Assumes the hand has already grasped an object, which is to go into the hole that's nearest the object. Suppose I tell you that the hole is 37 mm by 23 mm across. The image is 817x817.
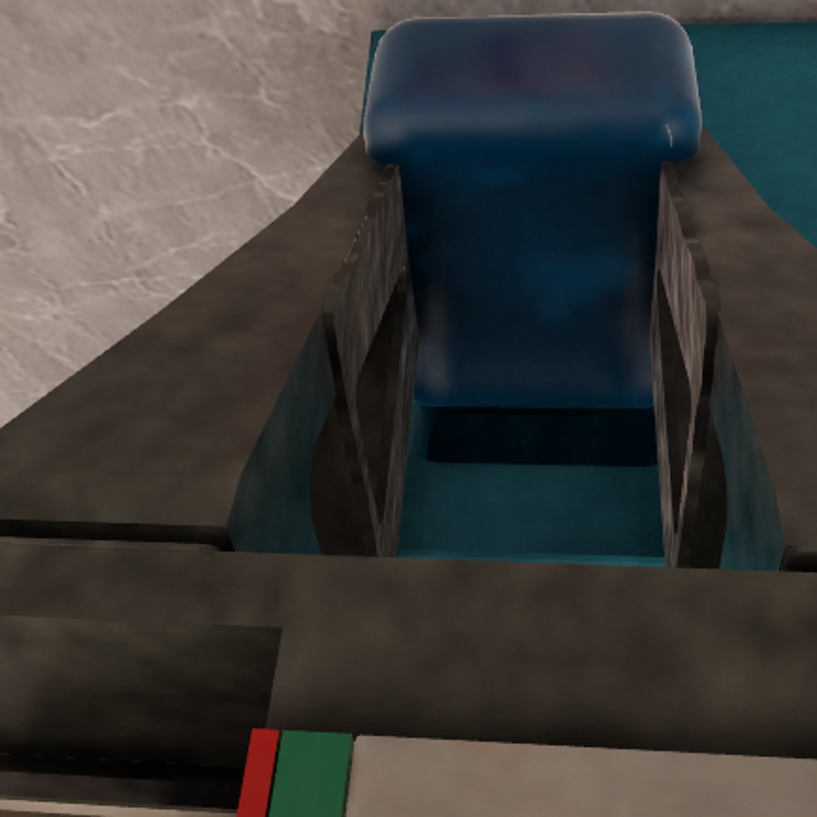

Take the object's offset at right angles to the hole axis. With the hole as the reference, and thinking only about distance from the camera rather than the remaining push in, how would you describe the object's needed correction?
Closer to the camera
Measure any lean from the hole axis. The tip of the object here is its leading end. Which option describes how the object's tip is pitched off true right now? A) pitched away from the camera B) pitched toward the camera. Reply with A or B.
B
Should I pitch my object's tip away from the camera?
Yes.
